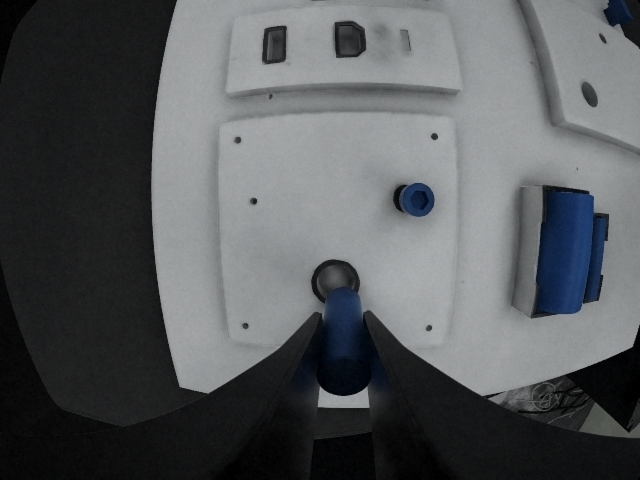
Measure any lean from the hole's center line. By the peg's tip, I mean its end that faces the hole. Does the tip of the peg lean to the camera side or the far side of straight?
It leans to the camera side, by 6°.

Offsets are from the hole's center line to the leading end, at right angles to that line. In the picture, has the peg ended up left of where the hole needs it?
No

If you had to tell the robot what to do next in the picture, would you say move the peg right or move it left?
I'd say move it left.

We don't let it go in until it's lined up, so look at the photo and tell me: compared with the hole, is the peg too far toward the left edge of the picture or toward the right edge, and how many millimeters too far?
Toward the right edge, 3.8 mm

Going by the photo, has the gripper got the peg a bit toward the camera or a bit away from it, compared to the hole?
A bit away from the camera, 8.0 mm.

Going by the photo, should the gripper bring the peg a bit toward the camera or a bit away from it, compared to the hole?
A bit toward the camera, 8.0 mm.

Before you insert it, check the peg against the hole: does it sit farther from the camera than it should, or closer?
Farther
